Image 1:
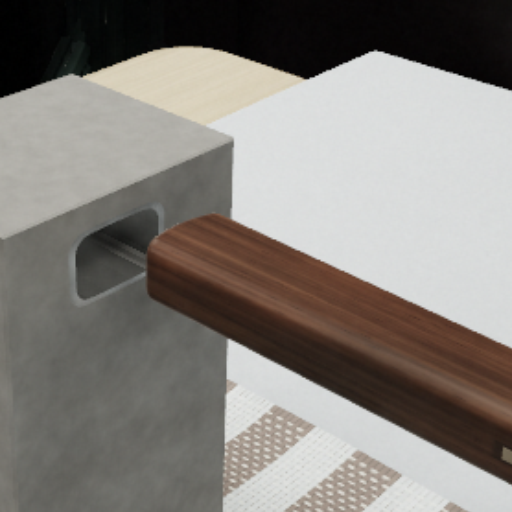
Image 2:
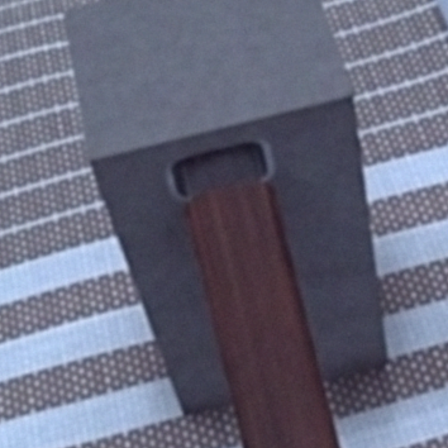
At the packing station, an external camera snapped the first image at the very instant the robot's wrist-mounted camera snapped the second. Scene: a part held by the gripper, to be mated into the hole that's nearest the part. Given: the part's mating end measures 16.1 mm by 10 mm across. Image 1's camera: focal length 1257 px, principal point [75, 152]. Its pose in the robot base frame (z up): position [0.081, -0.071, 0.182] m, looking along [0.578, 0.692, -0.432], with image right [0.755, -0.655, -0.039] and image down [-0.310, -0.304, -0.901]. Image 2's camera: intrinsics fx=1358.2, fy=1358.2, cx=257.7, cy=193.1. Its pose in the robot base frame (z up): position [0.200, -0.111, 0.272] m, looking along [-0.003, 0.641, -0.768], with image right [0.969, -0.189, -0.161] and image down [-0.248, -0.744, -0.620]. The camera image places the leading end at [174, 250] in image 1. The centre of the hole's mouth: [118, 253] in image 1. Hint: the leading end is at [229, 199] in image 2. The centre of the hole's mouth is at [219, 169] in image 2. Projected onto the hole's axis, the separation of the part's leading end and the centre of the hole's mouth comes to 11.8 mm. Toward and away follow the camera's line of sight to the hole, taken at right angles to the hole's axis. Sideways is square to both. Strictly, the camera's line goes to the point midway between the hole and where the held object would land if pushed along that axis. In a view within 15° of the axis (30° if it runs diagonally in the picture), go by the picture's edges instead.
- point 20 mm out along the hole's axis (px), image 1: [213, 302]
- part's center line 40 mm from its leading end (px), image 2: [276, 389]
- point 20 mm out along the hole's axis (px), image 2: [240, 253]
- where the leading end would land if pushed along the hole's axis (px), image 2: [217, 151]
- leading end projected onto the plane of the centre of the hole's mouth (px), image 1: [120, 223]
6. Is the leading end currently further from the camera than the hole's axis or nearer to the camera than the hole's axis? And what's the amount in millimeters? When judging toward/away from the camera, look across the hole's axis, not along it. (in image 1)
nearer, 2.9 mm
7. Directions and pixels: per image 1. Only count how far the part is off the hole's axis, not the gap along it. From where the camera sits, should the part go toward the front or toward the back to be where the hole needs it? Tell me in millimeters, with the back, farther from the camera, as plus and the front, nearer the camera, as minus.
+2.9 mm
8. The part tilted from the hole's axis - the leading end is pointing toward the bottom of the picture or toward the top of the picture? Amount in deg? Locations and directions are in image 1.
0°
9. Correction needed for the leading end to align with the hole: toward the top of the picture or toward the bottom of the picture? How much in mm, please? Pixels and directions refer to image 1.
down, 4.2 mm
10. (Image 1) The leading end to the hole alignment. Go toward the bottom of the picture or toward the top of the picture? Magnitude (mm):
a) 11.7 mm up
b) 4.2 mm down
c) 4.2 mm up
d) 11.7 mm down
b
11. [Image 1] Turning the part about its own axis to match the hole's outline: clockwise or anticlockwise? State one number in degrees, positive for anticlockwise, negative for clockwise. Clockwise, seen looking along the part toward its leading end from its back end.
1
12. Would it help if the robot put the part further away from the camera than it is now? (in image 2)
Yes
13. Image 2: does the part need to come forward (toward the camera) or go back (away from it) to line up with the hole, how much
back, 5.1 mm
